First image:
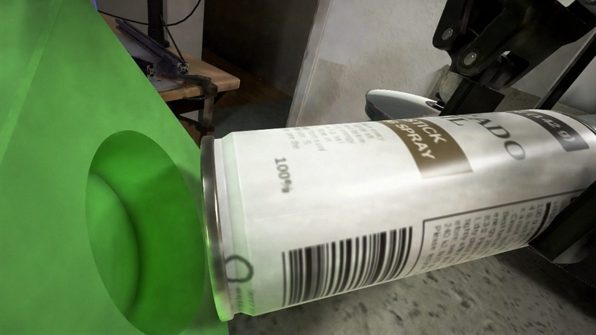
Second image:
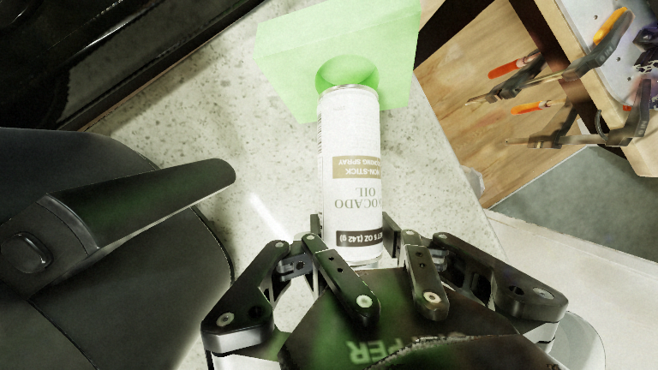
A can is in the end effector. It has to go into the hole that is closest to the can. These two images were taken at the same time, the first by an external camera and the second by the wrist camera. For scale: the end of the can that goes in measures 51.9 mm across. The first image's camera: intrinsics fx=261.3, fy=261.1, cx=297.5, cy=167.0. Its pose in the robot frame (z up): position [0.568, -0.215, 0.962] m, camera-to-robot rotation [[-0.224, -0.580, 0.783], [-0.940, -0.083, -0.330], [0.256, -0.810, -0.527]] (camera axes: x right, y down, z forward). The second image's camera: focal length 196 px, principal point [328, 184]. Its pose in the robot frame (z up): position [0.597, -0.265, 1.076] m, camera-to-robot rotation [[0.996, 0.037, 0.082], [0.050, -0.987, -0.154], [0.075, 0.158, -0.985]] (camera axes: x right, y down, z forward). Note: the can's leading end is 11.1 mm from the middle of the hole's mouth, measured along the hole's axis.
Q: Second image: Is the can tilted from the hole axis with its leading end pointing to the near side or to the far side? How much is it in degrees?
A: 15° to the near side
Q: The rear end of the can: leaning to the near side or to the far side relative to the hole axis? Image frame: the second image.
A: far side
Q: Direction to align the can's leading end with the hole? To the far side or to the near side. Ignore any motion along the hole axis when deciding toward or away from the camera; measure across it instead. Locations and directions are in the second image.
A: near side
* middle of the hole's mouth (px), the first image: [164, 225]
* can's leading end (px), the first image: [213, 223]
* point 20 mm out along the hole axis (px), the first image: [236, 203]
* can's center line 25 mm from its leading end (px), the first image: [295, 210]
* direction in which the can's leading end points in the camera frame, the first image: [-0.96, 0.11, -0.26]
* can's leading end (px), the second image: [347, 100]
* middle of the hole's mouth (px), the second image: [346, 83]
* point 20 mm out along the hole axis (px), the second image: [347, 103]
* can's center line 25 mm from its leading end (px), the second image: [347, 129]
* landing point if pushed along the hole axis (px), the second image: [347, 89]
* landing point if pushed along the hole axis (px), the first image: [176, 235]
